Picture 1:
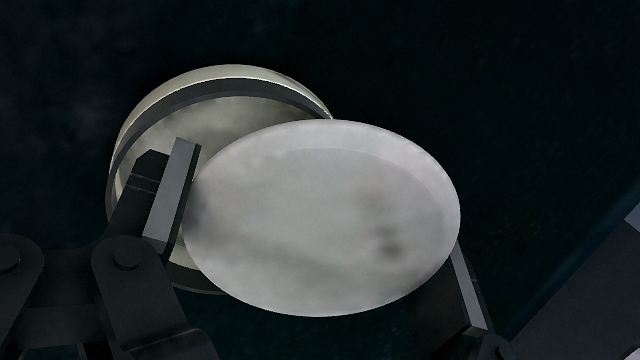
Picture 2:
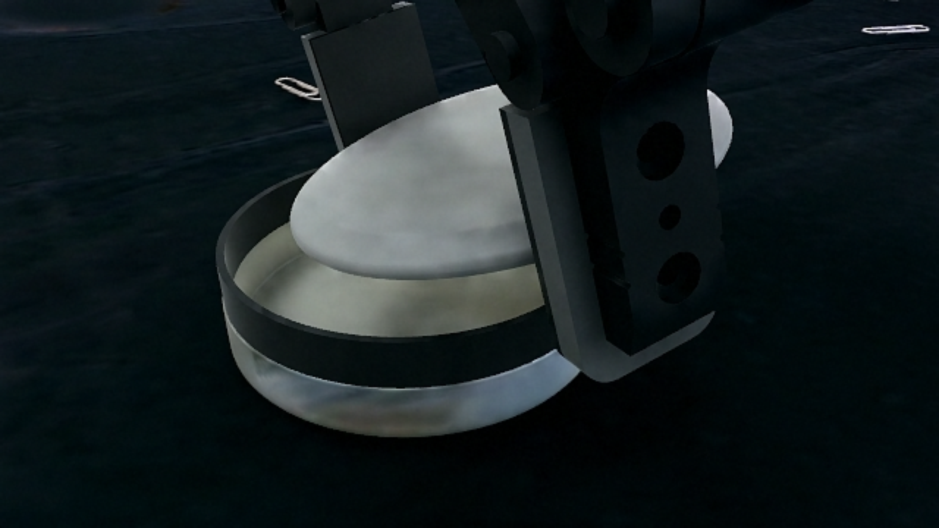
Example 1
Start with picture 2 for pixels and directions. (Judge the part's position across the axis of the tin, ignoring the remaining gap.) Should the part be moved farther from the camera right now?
Yes
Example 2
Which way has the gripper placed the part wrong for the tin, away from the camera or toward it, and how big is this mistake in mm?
Toward the camera, 11.6 mm.
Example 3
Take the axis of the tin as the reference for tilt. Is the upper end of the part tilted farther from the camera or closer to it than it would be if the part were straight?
farther
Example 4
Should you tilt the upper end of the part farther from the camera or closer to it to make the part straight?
closer
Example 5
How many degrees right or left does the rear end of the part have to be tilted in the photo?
14° right.
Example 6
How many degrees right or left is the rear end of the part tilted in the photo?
14° left.
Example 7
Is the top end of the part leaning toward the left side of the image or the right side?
Left side
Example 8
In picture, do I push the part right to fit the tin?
No
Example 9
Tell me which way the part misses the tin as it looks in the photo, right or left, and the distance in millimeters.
Right, 16.6 millimeters
